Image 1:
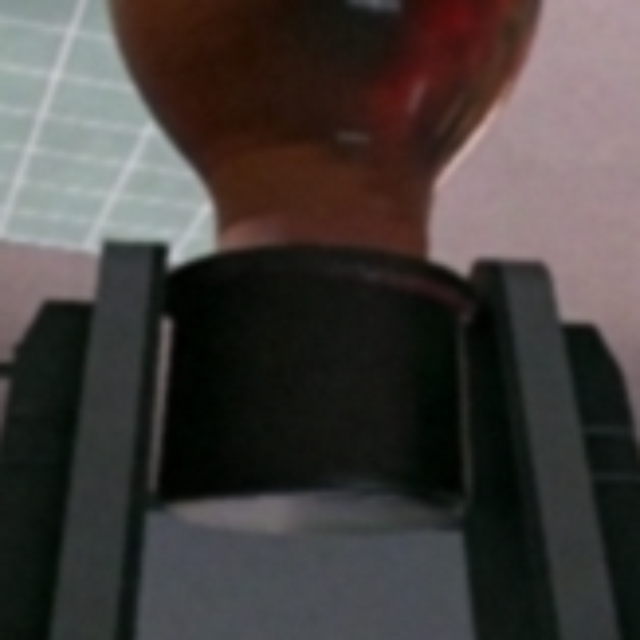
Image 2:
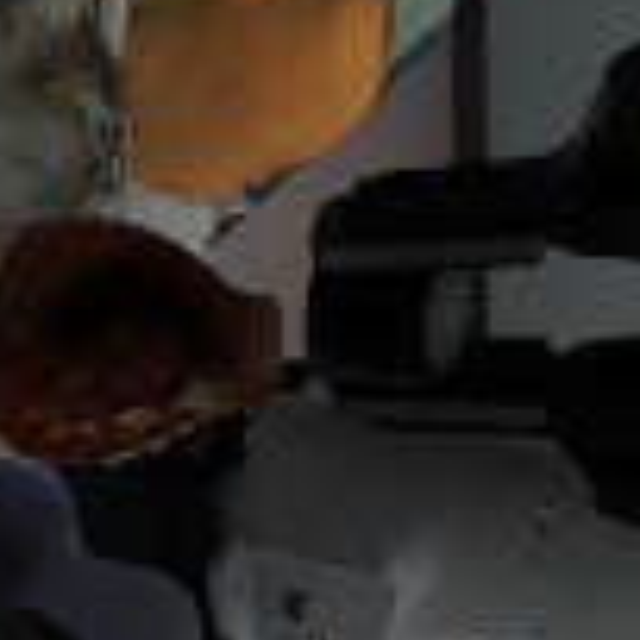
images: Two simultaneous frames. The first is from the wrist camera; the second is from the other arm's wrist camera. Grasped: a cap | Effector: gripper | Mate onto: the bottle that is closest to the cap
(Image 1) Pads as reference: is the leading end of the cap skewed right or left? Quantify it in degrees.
Right, 1.1°
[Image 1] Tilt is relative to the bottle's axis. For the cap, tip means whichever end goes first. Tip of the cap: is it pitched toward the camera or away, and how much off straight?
Toward, 1.8°
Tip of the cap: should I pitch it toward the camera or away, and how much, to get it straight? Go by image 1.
Away, 1.8°
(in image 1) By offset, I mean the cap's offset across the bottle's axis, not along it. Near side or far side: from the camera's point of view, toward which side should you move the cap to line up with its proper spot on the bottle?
Far side
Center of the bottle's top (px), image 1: (321, 251)
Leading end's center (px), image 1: (317, 293)
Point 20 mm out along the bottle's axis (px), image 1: (320, 430)
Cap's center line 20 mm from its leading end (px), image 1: (312, 506)
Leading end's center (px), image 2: (333, 306)
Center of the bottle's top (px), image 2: (262, 352)
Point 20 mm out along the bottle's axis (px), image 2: (367, 358)
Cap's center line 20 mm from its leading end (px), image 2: (442, 311)
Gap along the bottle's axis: 9.7 mm
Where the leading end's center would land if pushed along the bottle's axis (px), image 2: (284, 305)
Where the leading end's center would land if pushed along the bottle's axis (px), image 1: (318, 204)
